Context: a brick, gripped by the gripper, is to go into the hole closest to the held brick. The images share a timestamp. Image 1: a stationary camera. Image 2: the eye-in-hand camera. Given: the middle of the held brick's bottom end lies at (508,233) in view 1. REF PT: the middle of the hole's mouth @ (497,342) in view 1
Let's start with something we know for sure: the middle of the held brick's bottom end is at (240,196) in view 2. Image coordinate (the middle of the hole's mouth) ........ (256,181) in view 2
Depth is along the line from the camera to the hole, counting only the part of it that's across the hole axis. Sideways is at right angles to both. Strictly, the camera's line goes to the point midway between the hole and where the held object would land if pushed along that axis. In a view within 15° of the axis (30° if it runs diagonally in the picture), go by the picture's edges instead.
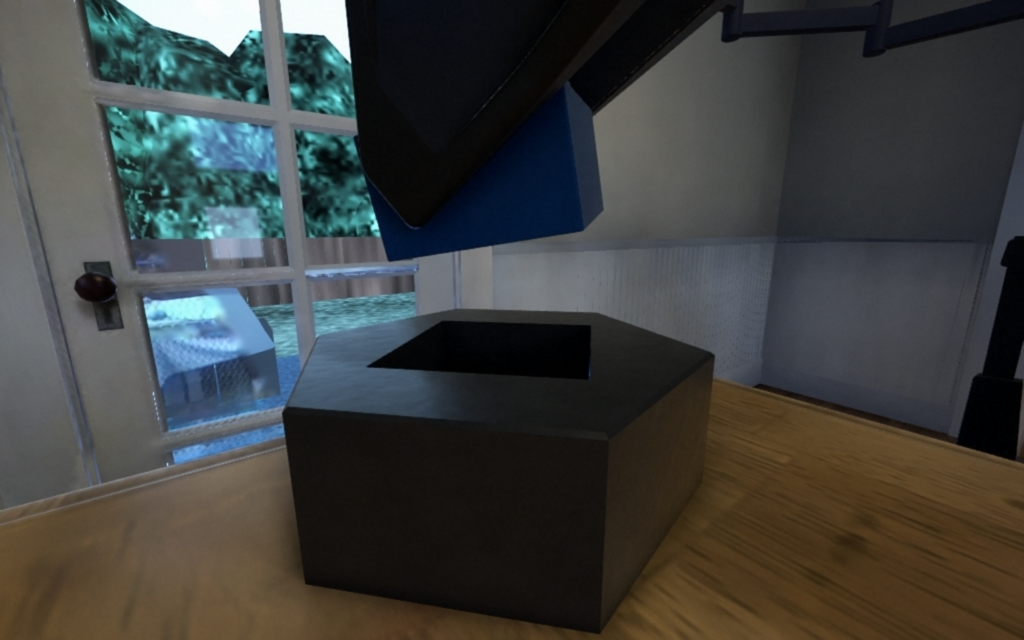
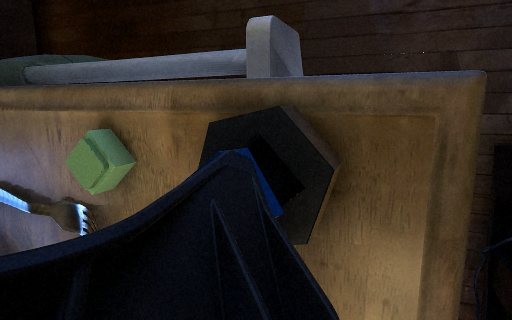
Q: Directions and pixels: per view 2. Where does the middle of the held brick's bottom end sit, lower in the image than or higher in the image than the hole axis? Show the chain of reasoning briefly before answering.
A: Leading end at (240,196), hole at (256,181)
Gap along the axis ≈ 21.2 mm
Pushed straight in, it lands at (258,185)
Its miss has a component of 4.8 px down in the image
Scale that way ≈ 1.96 px/mm
Offset = 4.8 / 1.96 = 2.4 mm
Answer: lower
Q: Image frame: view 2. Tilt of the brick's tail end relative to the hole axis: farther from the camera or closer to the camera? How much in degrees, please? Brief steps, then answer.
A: If it were straight, the brick would be seen about 30° from end-on
It's seen about 39° from end-on
Its tail end leans 39 - 30 = 9° farther from the camera, so its leading end points closer to the camera
Answer: farther, 9 degrees
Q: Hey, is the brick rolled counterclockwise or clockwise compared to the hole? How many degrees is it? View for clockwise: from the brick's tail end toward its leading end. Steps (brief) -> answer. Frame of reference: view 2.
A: Across its leading end, its midline runs from (224,165) to (257,228)
Matched to the hole, that would run from (222,168) to (260,226)
So it's rolled about 7° clockwise
Answer: clockwise, 7 degrees
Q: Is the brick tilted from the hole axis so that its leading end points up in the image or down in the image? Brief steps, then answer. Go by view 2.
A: Leading end at (240,196)
10 mm back along its center line: (226,200)
If it were straight, that would be at (230,202)
The difference has a component of 3.3 px up in the image
At about 2.37 px/mm, that's 3.3 / 2.37 = 1.4 mm
Its tail end leans asin(1.4 / 10) = 8° that way, so its leading end points down in the image
Answer: down
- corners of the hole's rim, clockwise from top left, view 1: (365,367), (442,320), (591,325), (591,380)
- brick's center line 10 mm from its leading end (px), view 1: (498,177)
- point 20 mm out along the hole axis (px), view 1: (496,239)
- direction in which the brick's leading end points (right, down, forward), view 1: [0.19, 0.94, 0.29]
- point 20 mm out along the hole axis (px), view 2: (239,191)
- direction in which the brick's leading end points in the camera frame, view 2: [0.56, -0.10, 0.82]
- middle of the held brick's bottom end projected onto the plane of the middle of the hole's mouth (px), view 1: (509,343)
